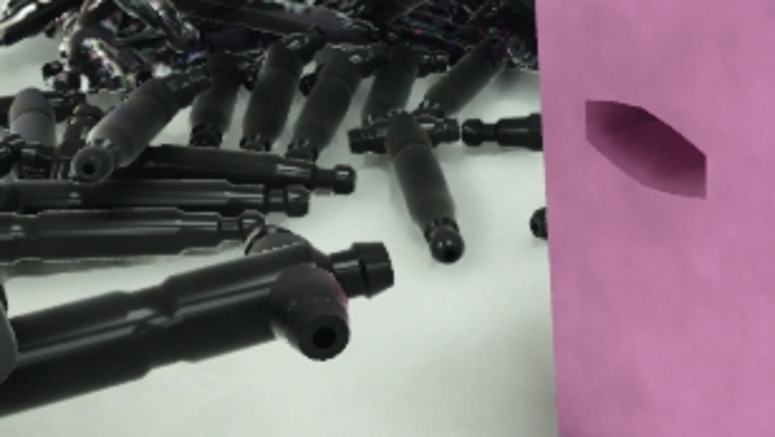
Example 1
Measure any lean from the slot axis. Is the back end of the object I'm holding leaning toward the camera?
No.

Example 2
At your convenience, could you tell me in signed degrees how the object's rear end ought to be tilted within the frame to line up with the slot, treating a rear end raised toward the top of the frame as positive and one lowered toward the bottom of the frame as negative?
-2.2°

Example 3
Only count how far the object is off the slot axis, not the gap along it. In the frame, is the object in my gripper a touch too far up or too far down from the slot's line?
down

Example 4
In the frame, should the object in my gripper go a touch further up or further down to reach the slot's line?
up
